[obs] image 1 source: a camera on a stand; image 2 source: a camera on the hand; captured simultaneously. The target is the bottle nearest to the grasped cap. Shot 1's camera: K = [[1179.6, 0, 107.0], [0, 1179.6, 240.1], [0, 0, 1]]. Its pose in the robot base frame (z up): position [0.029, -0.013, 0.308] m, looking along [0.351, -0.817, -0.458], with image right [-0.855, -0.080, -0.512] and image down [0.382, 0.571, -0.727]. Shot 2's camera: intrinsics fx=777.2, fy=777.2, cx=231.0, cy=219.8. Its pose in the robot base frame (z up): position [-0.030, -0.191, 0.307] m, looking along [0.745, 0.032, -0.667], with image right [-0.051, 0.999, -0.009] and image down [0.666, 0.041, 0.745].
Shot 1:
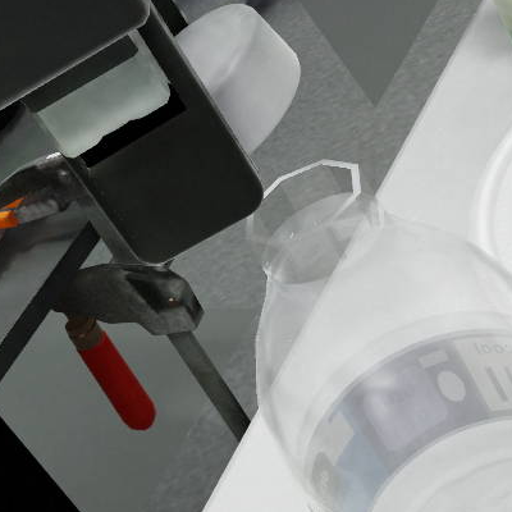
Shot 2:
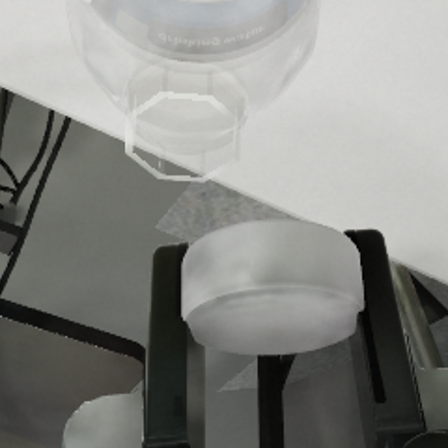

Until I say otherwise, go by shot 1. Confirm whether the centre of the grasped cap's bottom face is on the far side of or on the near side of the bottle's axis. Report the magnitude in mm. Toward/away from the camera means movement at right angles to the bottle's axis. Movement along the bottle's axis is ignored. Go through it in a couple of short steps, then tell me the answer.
Shot 1: leading end at (229,121), bottle at (301,202)
Shot 2: leading end at (270,259), bottle at (184,139)
Let g be the gap along the axis, d the offset away from shot 1's camera, and s the offset to the right in shot 1
s ≈ -3.5 mm
In shot 1 it looks 17.0 mm out along the axis: 0.86 g + 0.51 d = 17.0
In shot 2 it looks 15.7 mm across the axis (right is positive): -0.96 d - 0.28 s = 15.7
Solving: g = 28.9 mm, d = -15.3 mm
=> Near side, 15.3 mm

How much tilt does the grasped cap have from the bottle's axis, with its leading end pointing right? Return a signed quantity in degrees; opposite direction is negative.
13

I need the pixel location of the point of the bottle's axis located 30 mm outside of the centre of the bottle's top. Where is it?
(225,72)

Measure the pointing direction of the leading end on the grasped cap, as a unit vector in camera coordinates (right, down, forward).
[0.69, 0.60, 0.41]

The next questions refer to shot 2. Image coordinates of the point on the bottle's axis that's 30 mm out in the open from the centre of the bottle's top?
(176,261)

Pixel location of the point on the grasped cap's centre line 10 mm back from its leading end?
(273,314)

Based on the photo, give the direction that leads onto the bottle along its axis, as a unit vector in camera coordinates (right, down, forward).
[0.01, -0.75, 0.67]

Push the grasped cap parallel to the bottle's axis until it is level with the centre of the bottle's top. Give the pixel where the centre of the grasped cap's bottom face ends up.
(266,142)

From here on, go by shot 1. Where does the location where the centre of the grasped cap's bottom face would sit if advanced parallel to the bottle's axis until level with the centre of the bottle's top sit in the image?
(308,251)
